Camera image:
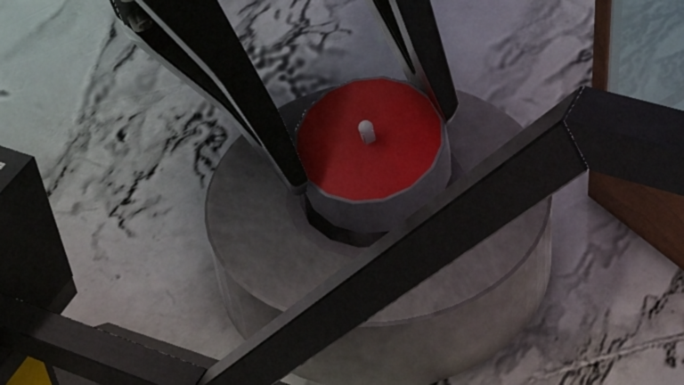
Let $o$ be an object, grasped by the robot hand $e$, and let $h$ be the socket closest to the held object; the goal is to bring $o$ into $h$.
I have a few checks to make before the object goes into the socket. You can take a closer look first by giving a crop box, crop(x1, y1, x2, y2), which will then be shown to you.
crop(230, 20, 530, 320)
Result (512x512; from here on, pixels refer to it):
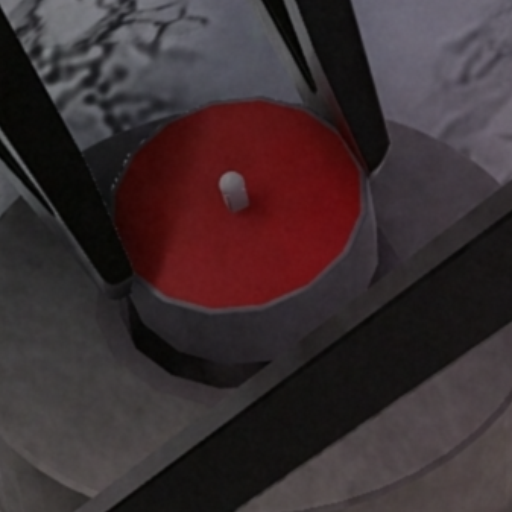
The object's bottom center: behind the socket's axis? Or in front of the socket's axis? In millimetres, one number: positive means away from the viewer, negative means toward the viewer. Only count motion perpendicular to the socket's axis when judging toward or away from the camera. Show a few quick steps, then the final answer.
Bottom at (250,254), socket at (250,292)
Gap along the axis ≈ 6.4 mm
Pushed straight in, it lands at (253,284)
Its miss has a component of 7.6 px away from the viewer
Scale that way ≈ 4.63 px/mm
Offset = 7.6 / 4.63 = 1.6 mm
Answer: 1.6
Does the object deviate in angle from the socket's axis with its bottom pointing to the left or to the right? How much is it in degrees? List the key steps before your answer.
Bottom at (250,254)
20 mm back along its center line: (230,178)
If it were straight, that would be at (240,154)
The difference has a component of 12.3 px to the left
At about 6.96 px/mm, that's 12.3 / 6.96 = 1.8 mm
Its back end leans asin(1.8 / 20) = 5° that way, so its bottom points to the right
Answer: 5° right
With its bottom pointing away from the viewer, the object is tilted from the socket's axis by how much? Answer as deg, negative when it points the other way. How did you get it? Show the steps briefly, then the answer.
Bottom at (250,254)
20 mm back along its center line: (230,178)
If it were straight, that would be at (240,154)
The difference has a component of 19.7 px toward the viewer
At about 4.63 px/mm, that's 19.7 / 4.63 = 4.3 mm
Its back end leans asin(4.3 / 20) = 12° that way, so its bottom points away from the viewer
Answer: 12
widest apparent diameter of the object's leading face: 259 px
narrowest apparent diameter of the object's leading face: 211 px
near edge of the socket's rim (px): (260,388)
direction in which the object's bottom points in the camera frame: [0.16, 0.53, 0.83]
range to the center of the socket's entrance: 38.0 cm
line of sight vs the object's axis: 34°
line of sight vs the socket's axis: 45°
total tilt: 13°
